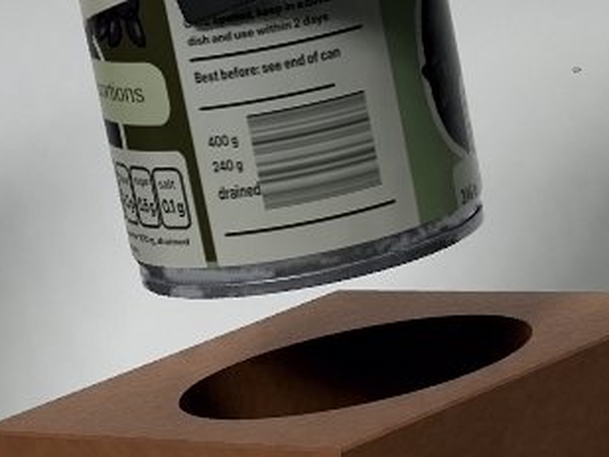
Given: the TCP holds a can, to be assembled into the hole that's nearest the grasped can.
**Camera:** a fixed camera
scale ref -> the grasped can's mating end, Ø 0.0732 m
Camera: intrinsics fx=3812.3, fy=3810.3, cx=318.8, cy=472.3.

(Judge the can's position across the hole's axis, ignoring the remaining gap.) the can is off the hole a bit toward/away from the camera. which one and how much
away, 4.2 mm
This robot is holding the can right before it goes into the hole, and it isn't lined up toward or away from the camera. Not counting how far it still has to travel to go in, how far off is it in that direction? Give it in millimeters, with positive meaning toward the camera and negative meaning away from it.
-4.2 mm
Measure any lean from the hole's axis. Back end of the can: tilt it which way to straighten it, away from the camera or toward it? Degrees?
Away from the camera, 2°
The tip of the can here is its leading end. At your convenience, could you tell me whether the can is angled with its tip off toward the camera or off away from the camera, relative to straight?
Away
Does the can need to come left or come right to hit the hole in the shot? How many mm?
Right, 3.5 mm
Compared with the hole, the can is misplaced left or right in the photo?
Left
